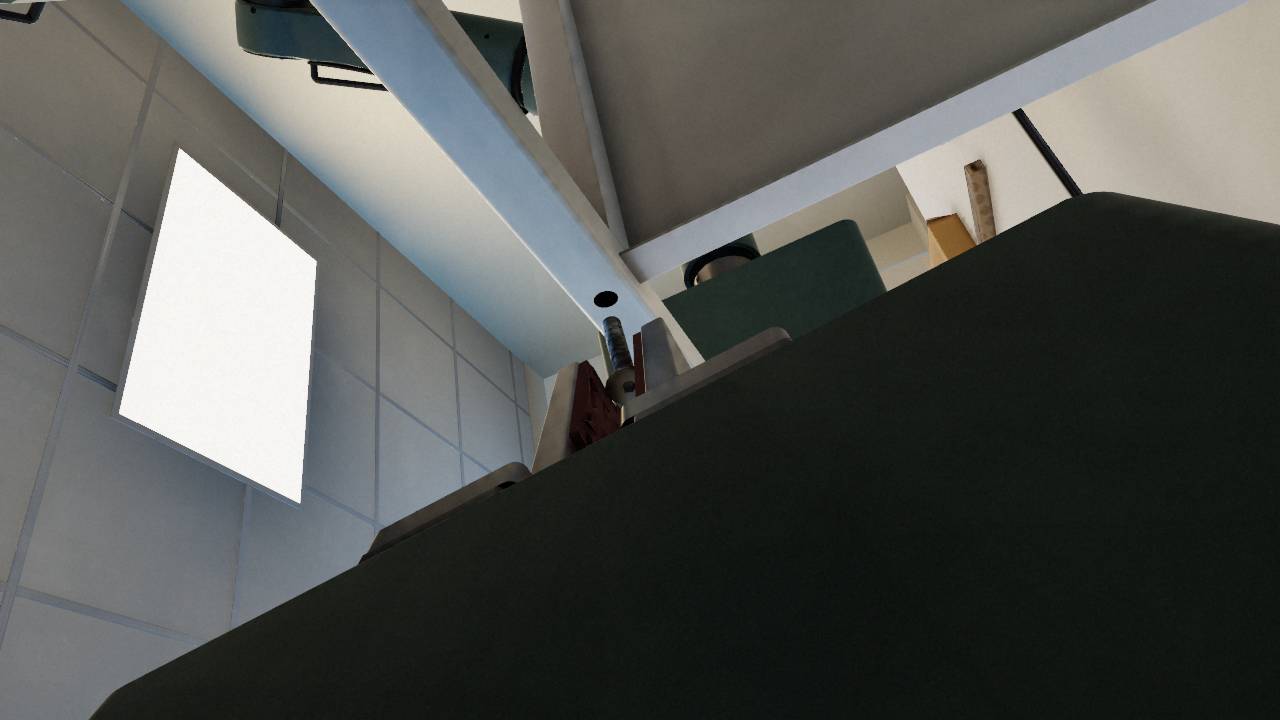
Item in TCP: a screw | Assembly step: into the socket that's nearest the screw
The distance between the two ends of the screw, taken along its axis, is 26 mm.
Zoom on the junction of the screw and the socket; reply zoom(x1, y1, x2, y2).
zoom(480, 240, 690, 450)
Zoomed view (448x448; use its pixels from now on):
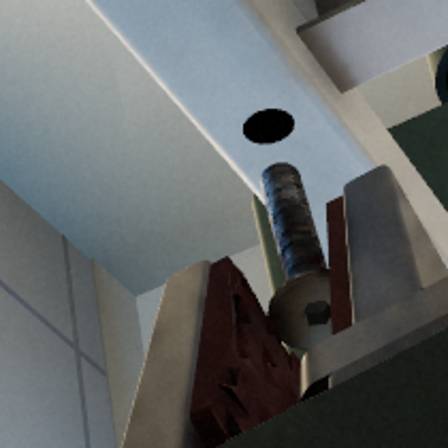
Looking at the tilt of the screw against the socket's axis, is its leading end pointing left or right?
Left
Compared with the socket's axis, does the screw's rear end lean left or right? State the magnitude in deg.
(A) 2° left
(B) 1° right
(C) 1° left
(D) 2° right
D
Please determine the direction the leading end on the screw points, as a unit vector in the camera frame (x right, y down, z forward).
[-0.18, -0.59, 0.79]
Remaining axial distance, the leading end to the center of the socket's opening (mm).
11.4 mm
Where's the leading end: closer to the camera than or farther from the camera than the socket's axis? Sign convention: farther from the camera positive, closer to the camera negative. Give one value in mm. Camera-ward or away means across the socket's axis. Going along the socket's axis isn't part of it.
-3.9
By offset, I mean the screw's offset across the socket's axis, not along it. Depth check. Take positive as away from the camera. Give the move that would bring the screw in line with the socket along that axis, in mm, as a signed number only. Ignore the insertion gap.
+3.9
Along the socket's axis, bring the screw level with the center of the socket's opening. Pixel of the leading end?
(264, 105)
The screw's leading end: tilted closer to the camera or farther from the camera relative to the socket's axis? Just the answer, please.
Farther
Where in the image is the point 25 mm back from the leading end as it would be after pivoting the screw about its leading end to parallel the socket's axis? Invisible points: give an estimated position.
(315, 352)
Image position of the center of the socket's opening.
(268, 126)
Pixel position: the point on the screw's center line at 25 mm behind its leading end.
(316, 308)
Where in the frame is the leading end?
(279, 177)
